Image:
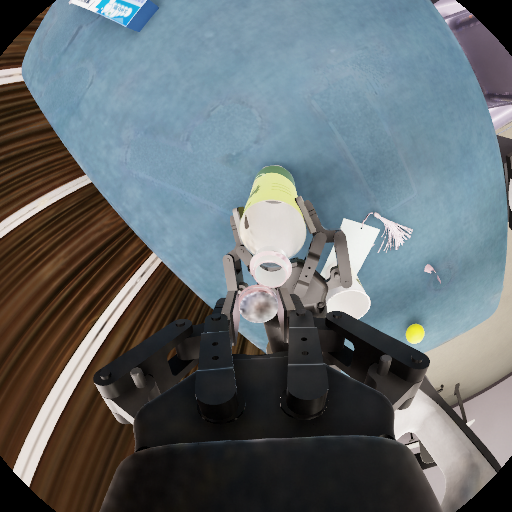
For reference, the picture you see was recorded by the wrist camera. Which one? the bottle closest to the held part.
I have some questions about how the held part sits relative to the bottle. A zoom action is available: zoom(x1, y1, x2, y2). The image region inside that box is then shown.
zoom(220, 230, 320, 330)
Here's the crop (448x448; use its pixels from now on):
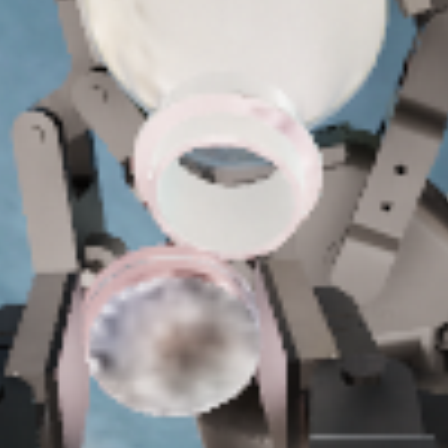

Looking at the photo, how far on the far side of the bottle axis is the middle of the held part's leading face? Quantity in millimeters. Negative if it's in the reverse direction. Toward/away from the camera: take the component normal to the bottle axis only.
+18

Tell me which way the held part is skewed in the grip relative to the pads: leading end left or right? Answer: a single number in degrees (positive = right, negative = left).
0

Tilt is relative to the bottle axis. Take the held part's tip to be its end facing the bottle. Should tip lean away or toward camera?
toward

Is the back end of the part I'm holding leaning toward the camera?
Yes.

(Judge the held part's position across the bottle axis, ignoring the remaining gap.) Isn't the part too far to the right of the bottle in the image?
No

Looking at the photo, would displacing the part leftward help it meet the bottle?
No
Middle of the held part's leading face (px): (169, 320)
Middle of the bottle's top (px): (225, 201)
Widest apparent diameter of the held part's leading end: 176 px
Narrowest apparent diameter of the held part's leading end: 144 px
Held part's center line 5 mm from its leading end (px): (170, 338)
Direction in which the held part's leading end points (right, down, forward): [-0.01, -0.38, 0.93]
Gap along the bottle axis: 11 mm
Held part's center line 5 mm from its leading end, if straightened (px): (165, 342)
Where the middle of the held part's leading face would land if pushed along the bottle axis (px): (178, 275)
